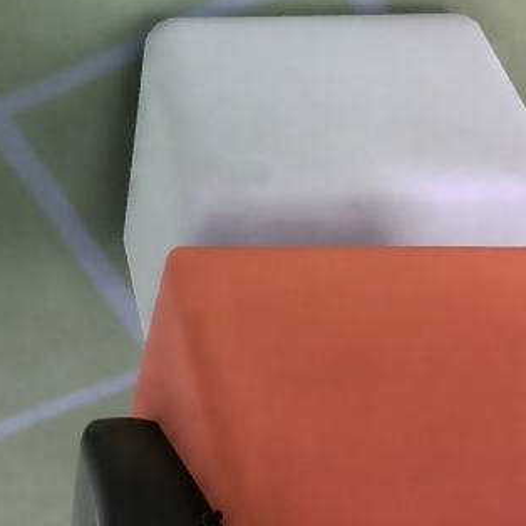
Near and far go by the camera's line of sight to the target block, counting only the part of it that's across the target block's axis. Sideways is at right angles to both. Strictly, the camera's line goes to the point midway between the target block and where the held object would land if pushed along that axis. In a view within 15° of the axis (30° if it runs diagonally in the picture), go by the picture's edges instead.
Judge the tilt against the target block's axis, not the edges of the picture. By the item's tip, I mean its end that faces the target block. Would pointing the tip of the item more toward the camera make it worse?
Yes
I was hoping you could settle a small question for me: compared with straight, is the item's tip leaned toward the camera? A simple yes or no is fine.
Yes
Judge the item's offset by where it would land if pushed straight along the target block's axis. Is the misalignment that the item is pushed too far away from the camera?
No
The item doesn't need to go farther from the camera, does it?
Yes, it does.
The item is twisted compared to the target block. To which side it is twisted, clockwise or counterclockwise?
Clockwise
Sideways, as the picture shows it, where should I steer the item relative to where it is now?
Further right
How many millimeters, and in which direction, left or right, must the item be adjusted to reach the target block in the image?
3 mm, right
